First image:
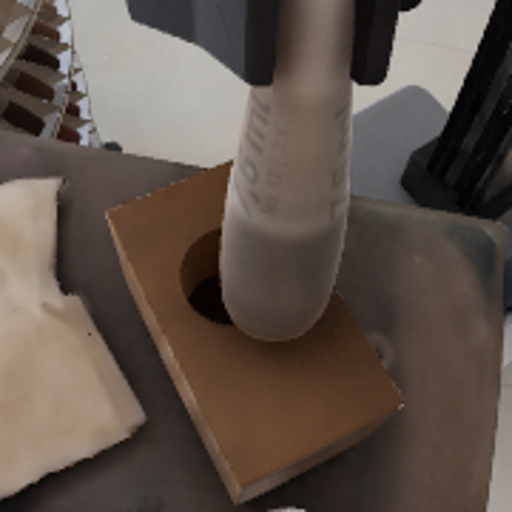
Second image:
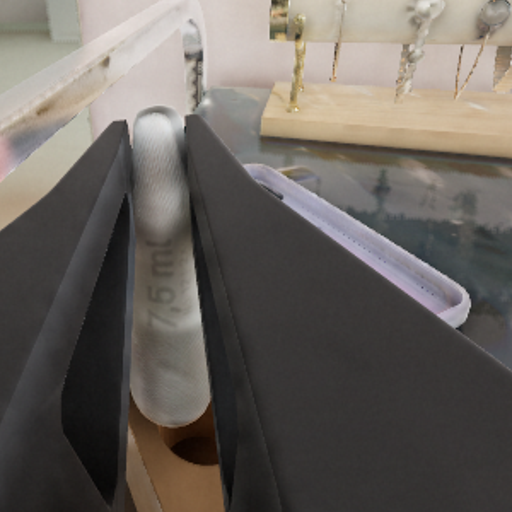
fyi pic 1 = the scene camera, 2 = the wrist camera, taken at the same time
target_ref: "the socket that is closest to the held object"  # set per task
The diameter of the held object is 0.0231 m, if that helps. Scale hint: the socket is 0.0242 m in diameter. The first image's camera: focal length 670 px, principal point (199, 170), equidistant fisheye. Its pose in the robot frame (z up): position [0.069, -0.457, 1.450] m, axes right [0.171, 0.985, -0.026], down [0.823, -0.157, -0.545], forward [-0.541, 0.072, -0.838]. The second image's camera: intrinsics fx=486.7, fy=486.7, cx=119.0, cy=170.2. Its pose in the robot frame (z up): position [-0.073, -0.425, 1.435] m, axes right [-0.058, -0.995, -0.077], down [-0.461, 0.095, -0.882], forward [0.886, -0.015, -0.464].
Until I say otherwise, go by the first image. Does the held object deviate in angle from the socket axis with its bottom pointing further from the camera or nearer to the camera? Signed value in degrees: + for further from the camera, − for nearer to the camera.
-6.5
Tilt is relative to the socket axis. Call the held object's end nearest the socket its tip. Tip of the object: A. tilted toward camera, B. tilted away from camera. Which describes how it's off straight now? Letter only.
A
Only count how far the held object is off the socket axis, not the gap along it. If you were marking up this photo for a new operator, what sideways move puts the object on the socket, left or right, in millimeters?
Left, 9.1 mm
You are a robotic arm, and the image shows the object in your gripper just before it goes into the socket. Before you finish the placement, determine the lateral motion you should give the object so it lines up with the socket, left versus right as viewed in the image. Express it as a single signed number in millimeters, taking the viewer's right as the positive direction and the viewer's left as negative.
-9.1 mm
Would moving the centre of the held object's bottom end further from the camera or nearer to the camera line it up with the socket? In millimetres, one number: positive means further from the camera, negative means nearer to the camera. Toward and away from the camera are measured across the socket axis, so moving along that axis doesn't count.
5.6
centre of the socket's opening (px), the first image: (234, 274)
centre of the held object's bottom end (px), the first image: (273, 300)
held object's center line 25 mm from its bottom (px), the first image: (283, 235)
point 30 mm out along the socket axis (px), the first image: (237, 206)
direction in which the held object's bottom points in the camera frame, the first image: [0.02, 0.64, 0.77]
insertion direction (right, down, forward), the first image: [0.03, 0.55, 0.84]
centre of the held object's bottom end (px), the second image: (172, 392)
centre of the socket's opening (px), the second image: (202, 420)
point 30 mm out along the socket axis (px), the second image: (202, 338)
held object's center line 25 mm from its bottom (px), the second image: (168, 336)
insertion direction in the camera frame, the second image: [0.08, 0.88, 0.46]
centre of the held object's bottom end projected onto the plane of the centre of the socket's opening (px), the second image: (172, 395)
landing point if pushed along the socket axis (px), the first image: (273, 302)
